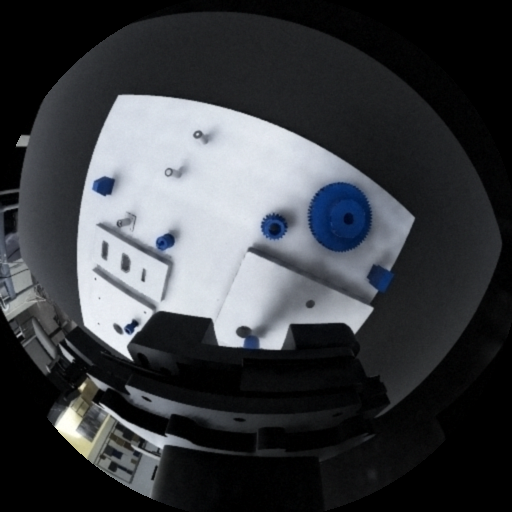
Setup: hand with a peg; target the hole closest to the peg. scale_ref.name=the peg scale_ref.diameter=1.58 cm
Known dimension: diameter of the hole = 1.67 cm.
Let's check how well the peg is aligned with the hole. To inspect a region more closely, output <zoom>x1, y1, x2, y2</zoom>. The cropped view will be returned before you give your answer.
<zoom>200, 290, 300, 390</zoom>
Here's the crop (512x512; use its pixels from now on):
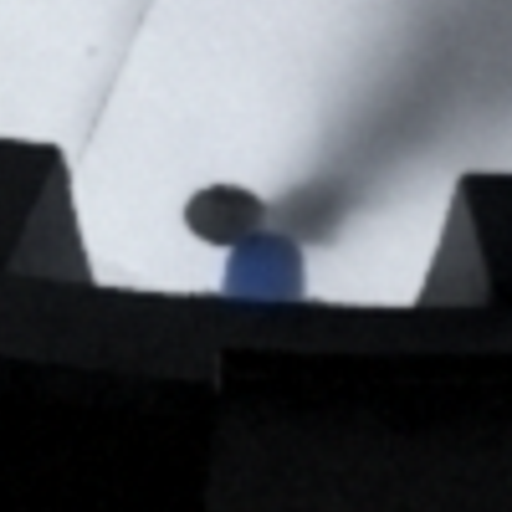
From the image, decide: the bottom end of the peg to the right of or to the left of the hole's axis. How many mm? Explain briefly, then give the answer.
Leading end at (265, 267), hole at (226, 217)
Gap along the axis ≈ 7.9 mm
Pushed straight in, it lands at (267, 241)
Its miss has a component of 43.4 px right
Scale that way ≈ 4.94 px/mm
Offset = 43.4 / 4.94 = 8.8 mm
Final answer: 8.8 mm right
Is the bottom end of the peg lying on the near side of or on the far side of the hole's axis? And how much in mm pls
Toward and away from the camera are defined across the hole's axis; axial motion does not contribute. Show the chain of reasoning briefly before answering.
Leading end at (265, 267), hole at (226, 217)
Gap along the axis ≈ 7.9 mm
Pushed straight in, it lands at (267, 241)
Its miss has a component of 19.5 px to the far side
Scale that way ≈ 3.57 px/mm
Offset = 19.5 / 3.57 = 5.5 mm
Final answer: 5.5 mm to the far side
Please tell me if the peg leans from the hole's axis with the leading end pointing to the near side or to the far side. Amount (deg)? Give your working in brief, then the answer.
If it were straight, the peg would be seen about 44° from end-on
It's seen about 24° from end-on
Its rear end leans 44 - 24 = 20° to the near side, so its leading end points to the far side
Final answer: 20° to the far side
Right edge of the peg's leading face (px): (305, 271)
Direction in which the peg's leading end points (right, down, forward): [0.01, 0.06, 1.00]
